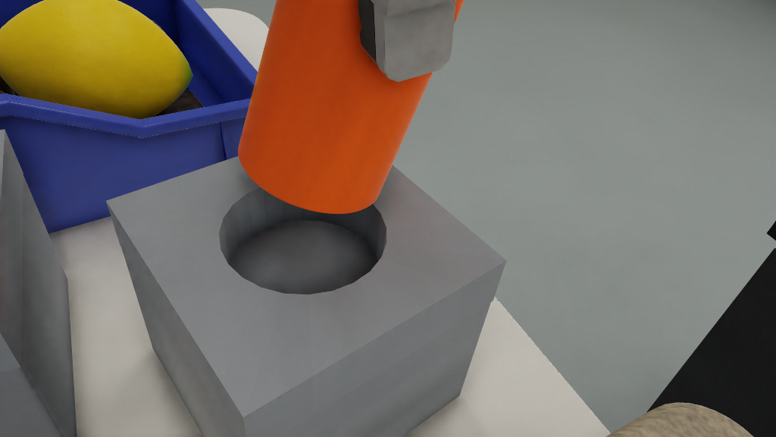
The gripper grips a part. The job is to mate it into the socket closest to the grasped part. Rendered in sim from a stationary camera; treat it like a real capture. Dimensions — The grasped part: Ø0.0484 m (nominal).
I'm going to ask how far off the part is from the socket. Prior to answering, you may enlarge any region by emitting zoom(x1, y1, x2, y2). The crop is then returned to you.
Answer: zoom(90, 0, 480, 390)
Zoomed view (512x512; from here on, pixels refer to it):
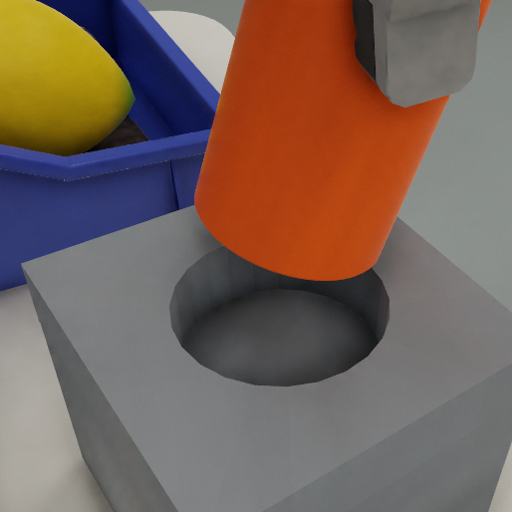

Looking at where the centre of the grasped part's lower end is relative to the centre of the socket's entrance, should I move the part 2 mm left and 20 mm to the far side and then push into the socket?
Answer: Not yet. That move goes the wrong way. Tilt the part's back end 16° left and 5° to the near side, pivoting on its bottom. Move the part 2 mm left and 20 mm to the near side. Then slide it straight in.

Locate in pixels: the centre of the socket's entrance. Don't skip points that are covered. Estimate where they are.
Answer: (282,302)

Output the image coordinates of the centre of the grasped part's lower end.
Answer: (290,221)

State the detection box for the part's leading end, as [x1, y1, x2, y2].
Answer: [194, 168, 379, 282]

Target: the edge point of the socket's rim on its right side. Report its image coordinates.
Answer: (390,302)

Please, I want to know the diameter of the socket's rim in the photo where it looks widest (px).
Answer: 220

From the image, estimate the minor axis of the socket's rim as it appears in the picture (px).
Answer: 151

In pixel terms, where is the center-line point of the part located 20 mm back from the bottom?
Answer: (314,153)

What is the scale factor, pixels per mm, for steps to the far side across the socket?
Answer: 2.9

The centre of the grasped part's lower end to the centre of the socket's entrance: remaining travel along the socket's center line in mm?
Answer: 10 mm

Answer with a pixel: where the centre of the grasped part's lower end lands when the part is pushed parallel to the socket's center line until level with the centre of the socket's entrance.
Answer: (290,250)
